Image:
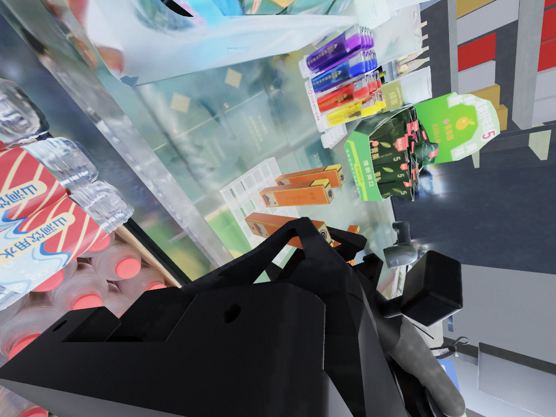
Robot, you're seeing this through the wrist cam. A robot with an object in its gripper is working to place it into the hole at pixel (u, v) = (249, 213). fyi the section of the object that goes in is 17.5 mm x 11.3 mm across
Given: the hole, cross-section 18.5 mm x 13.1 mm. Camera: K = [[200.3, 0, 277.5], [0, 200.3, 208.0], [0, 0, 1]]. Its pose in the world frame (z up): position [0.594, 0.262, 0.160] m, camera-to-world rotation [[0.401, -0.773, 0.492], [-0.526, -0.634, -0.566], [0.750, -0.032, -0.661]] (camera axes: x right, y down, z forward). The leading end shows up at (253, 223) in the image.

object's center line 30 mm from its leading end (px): (272, 227)
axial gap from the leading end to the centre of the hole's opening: 6 mm
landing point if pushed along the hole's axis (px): (249, 223)
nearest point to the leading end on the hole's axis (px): (253, 213)
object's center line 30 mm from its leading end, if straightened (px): (278, 223)
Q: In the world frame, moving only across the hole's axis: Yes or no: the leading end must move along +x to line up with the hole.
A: yes
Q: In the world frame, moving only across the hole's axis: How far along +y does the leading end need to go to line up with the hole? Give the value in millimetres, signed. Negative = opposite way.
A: +5
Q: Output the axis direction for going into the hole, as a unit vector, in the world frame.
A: [0.00, 0.00, -1.00]
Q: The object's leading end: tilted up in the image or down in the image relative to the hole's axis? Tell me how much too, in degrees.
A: up, 5 deg
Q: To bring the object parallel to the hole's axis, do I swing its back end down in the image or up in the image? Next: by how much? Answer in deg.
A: up, 5 deg
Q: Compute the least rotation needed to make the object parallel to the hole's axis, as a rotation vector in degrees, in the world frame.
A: [6, 11, 0]
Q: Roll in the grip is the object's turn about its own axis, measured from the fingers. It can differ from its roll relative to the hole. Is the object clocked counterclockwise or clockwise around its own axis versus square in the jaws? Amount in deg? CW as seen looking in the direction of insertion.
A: counterclockwise, 1 deg
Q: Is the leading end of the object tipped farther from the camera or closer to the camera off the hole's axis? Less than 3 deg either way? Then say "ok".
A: farther
